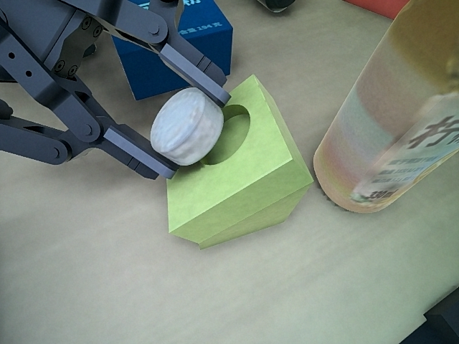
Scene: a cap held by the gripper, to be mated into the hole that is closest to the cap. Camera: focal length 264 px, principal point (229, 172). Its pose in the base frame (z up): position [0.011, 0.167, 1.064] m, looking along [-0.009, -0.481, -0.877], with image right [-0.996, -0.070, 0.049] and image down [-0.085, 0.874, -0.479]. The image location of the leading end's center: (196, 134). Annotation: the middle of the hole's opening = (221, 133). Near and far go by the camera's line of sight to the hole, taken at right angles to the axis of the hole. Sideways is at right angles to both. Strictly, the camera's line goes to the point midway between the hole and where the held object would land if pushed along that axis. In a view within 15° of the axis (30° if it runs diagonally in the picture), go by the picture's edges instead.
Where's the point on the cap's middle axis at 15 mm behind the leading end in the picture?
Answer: (176, 119)

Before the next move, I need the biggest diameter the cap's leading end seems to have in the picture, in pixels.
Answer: 70 px

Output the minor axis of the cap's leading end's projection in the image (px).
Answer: 39 px

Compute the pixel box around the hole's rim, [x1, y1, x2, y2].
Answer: [195, 104, 250, 164]

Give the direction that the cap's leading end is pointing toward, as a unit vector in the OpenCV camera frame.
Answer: [0.59, 0.42, 0.69]

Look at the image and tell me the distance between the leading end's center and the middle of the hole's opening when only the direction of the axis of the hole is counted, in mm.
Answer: 12 mm

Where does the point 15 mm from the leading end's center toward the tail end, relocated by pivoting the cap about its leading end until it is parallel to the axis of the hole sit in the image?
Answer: (176, 119)

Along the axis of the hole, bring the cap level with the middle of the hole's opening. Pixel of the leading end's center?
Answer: (210, 144)

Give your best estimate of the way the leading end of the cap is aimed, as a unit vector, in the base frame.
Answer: [-0.63, -0.01, -0.77]

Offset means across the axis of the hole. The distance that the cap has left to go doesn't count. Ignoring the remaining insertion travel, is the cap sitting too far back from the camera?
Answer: Yes.

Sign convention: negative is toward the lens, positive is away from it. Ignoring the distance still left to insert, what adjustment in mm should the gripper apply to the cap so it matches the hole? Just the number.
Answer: -2

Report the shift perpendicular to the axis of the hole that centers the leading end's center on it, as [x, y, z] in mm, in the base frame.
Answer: [-5.8, -5.0, 4.9]

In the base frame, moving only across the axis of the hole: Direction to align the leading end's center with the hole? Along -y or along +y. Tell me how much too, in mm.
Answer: -y, 5 mm

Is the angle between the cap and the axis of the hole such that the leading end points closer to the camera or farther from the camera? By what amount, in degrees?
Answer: Farther, 0.5 degrees
